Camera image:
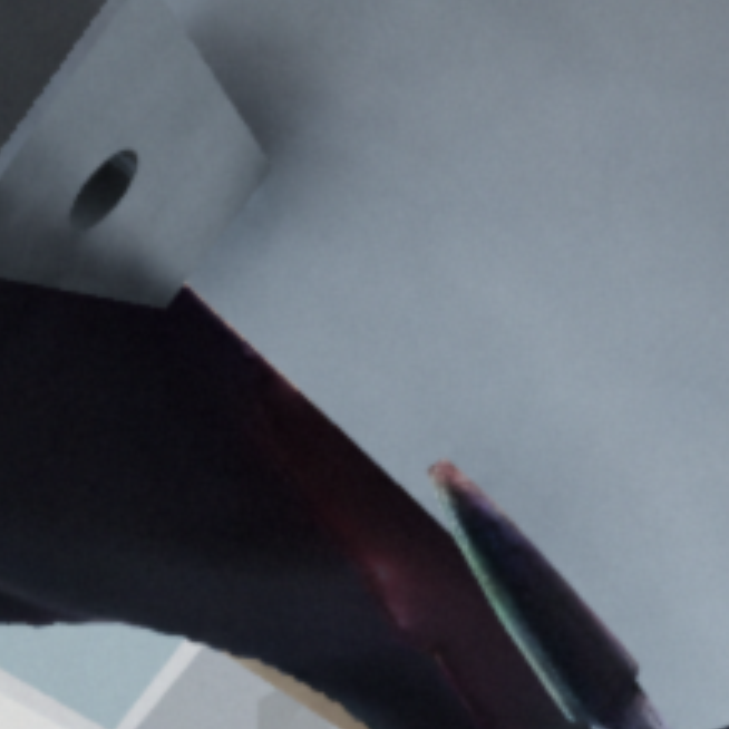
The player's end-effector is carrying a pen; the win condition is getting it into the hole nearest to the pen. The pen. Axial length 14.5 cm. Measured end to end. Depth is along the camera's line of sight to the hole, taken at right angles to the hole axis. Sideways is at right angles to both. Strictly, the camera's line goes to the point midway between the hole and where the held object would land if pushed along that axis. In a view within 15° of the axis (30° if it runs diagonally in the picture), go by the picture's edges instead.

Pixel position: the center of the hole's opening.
(104, 191)

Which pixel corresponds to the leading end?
(434, 463)

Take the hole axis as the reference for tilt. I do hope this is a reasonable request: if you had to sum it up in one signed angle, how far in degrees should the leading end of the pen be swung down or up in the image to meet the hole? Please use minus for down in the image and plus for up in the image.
-12°

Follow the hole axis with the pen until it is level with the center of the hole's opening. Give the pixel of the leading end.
(117, 185)

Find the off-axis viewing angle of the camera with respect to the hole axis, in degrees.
74°

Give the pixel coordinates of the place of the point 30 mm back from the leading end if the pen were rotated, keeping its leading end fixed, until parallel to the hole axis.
(645, 648)
